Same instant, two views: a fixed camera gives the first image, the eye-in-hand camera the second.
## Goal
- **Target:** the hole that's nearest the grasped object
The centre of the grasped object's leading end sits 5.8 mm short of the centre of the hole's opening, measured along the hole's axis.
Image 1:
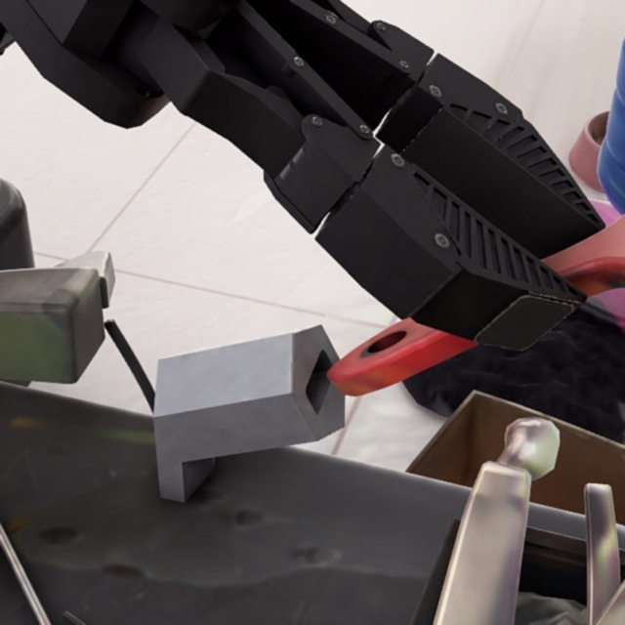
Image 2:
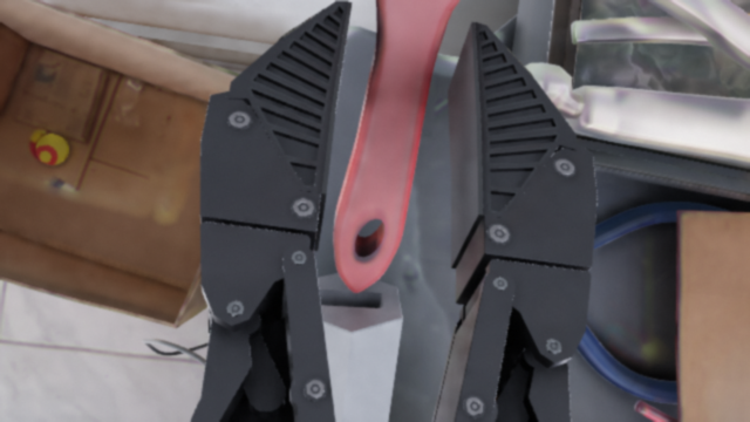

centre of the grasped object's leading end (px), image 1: [333, 381]
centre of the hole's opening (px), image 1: [320, 380]
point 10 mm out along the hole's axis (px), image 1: [345, 376]
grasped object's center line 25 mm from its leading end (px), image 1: [385, 357]
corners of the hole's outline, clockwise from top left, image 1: [322, 346], [335, 370], [317, 416], [304, 391]
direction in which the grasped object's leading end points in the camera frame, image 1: [-0.70, 0.37, 0.61]
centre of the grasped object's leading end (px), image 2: [355, 285]
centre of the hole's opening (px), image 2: [350, 298]
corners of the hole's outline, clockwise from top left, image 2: [317, 289], [381, 292], [383, 308], [316, 304]
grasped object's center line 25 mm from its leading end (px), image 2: [365, 238]
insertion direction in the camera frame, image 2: [-0.10, 0.91, 0.40]
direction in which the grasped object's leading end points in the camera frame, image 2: [-0.17, 0.75, 0.64]
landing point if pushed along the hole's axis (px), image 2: [354, 298]
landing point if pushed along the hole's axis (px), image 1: [319, 384]
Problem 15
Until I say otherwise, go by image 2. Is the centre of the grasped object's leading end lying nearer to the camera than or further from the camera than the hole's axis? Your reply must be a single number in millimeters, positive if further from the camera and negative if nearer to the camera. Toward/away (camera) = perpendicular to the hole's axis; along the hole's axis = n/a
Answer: +0.4
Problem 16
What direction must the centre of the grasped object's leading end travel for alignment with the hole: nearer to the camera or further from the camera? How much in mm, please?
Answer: 0.4 mm nearer
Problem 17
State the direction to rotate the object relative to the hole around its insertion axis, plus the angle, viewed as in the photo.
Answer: counterclockwise, 2°
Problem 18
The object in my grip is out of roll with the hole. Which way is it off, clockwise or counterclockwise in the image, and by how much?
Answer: Clockwise, by 2°.
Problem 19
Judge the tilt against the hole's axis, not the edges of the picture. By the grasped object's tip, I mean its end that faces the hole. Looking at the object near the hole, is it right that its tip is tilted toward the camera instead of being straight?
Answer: No
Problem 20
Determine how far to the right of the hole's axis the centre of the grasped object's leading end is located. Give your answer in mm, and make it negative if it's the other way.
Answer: +1.6
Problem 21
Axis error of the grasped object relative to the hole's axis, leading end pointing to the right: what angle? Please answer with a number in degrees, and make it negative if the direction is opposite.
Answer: -4
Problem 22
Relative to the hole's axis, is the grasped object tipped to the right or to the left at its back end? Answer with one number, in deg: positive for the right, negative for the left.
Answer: +4
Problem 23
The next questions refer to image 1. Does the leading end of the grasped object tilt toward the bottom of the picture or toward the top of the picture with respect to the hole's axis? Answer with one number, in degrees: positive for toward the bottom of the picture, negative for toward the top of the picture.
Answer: +12
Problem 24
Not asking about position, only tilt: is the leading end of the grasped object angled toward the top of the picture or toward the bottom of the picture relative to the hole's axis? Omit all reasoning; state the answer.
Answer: down
